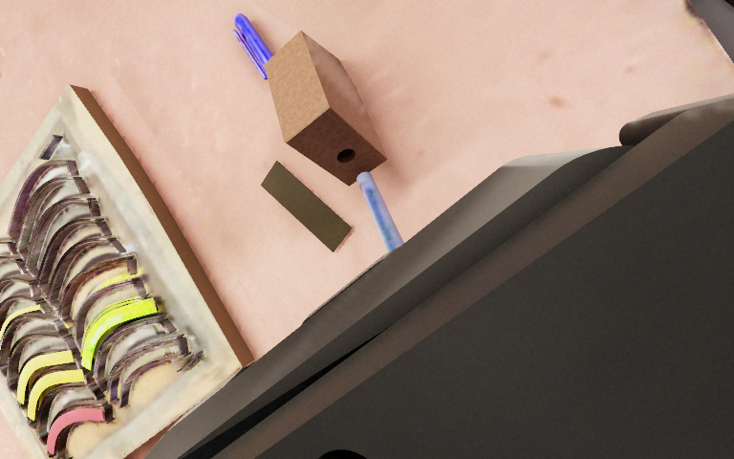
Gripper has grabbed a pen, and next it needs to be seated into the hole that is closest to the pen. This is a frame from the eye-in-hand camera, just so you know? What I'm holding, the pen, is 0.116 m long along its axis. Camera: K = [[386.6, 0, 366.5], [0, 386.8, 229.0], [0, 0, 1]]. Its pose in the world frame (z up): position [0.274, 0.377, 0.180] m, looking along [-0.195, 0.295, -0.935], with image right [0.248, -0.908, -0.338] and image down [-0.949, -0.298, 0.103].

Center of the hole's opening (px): (346, 155)
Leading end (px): (364, 178)
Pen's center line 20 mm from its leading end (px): (377, 206)
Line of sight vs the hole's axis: 48°
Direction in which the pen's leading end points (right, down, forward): [-0.29, -0.69, 0.66]
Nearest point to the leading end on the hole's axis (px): (349, 164)
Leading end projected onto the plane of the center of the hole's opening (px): (360, 169)
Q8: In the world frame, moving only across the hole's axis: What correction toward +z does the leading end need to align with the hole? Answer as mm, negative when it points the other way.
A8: 11.7
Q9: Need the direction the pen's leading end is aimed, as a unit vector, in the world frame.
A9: [0.45, 0.67, -0.59]
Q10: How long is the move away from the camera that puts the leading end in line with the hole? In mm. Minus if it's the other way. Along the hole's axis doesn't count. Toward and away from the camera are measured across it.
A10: -12.7
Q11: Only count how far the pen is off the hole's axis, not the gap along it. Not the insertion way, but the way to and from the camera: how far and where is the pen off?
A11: 12.7 mm too far from the camera
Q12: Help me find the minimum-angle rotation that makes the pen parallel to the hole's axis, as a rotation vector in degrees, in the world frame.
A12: [5, -8, -6]
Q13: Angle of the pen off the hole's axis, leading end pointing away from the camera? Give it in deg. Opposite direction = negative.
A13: 11
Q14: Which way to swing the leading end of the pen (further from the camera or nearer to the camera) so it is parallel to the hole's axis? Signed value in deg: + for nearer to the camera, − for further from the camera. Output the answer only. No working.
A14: 11
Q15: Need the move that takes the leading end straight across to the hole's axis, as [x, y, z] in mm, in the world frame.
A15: [4.8, 3.9, 11.7]
